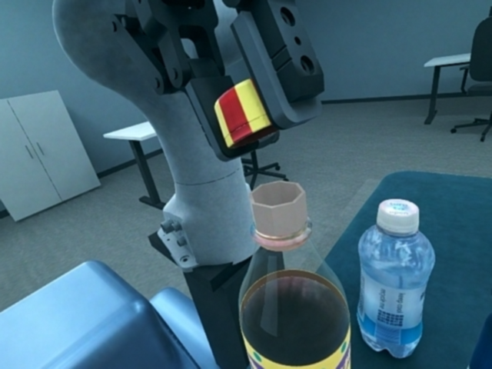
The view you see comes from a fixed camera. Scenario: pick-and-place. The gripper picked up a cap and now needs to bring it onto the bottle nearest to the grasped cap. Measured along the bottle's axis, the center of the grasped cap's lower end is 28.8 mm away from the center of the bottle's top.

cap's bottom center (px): [264, 133]
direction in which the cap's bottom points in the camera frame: [0.39, 0.92, 0.04]
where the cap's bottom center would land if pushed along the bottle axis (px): [273, 195]
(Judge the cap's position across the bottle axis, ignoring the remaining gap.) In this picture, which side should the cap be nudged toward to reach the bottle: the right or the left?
It should be nudged toward the right.
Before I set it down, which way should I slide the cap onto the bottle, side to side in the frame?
Right
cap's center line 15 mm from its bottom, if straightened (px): [258, 94]
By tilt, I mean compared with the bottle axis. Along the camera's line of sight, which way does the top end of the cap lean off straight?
Away from the camera
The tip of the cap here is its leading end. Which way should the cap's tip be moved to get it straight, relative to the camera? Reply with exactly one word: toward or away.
away
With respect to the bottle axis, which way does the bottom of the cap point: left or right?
right
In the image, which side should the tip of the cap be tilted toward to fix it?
Left
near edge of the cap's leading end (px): [258, 129]
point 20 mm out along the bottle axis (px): [270, 151]
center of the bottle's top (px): [276, 192]
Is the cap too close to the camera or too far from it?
Too close
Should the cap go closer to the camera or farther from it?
Farther
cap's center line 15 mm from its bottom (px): [249, 98]
